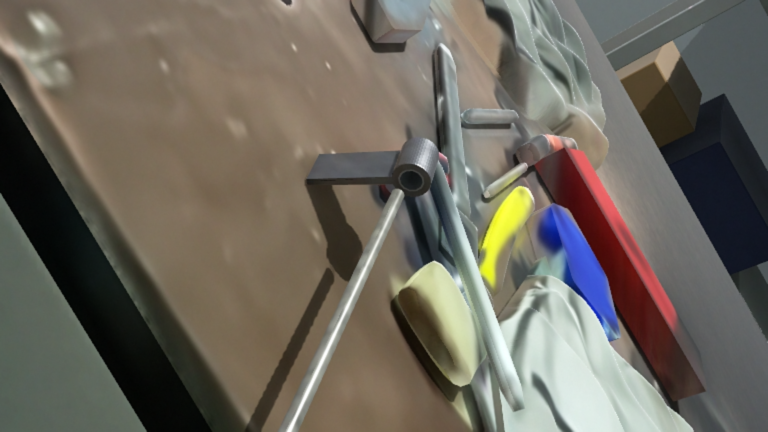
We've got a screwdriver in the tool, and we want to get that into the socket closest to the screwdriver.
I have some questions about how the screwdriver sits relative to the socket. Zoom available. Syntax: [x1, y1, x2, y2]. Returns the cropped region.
[370, 160, 470, 260]
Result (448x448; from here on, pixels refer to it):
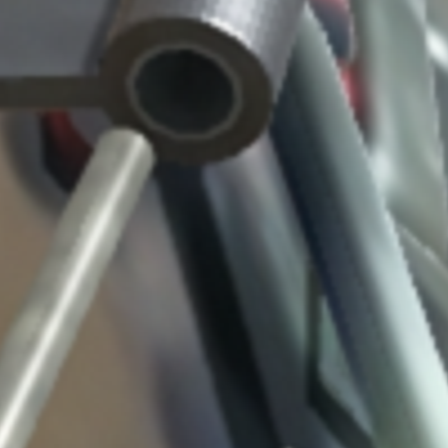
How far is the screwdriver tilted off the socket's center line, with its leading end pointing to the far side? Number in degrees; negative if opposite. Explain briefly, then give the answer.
If it were straight, the screwdriver would be seen about 37° from end-on
It's seen about 37° from end-on
Its rear end leans 37 - 37 = 0°
So: 0
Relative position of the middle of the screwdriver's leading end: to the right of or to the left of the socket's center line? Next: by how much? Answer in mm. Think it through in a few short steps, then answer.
Leading end at (125, 153), socket at (184, 91)
Gap along the axis ≈ 8.5 mm
Pushed straight in, it lands at (144, 98)
Its miss has a component of 35.9 px left
Scale that way ≈ 11.45 px/mm
Offset = 35.9 / 11.45 = 3.1 mm
So: left, 3.1 mm
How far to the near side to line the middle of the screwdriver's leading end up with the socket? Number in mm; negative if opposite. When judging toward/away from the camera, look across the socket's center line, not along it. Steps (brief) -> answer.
Leading end at (125, 153), socket at (184, 91)
Gap along the axis ≈ 8.5 mm
Pushed straight in, it lands at (144, 98)
Its miss has a component of 19.5 px to the far side
Scale that way ≈ 9.29 px/mm
Offset = 19.5 / 9.29 = 2.1 mm
So: 2.1
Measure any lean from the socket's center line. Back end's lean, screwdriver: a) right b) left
b
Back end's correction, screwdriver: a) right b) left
a
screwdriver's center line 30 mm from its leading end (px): (29, 361)
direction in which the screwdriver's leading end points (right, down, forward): [0.27, -0.57, 0.78]
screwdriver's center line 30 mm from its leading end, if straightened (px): (50, 368)
